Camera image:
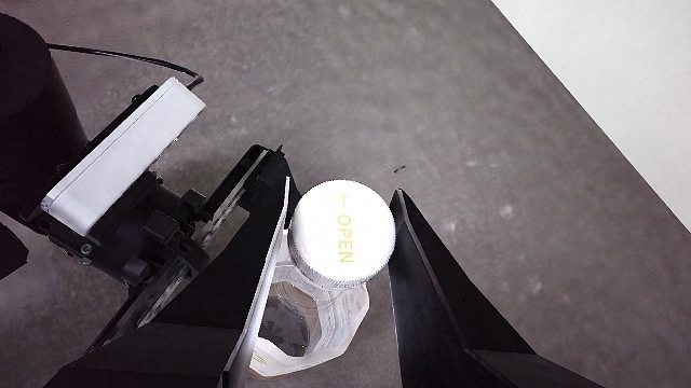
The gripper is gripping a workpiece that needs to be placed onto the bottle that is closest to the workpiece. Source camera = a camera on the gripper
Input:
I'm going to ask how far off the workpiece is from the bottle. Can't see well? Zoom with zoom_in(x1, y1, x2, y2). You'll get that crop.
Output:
zoom_in(250, 170, 420, 340)
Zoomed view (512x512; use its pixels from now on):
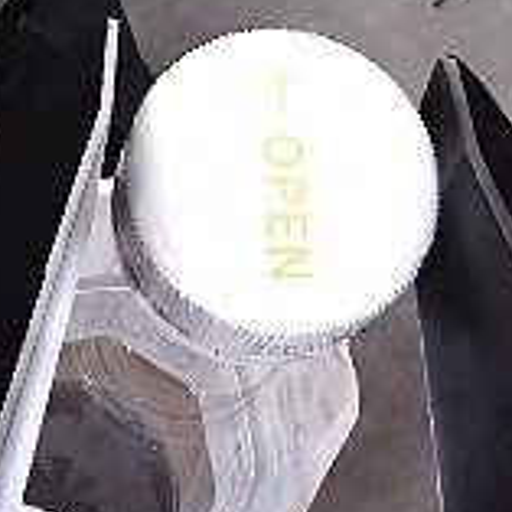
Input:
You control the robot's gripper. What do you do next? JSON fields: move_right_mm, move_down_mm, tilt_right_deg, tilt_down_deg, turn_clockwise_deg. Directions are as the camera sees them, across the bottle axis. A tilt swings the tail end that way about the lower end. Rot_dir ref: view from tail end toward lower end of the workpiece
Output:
{"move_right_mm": 0.7, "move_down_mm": -0.7, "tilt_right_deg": 2, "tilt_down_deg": -2, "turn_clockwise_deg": 0}
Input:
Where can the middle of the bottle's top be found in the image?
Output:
x=210, y=292
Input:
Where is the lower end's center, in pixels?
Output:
x=258, y=219
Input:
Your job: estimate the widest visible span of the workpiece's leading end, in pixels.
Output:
295 px
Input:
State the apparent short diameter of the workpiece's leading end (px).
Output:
278 px
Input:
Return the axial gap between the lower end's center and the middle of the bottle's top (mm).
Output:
29.3 mm
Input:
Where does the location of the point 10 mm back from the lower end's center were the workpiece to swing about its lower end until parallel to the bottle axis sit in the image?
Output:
x=281, y=186
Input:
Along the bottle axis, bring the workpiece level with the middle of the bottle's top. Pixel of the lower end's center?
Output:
x=204, y=297
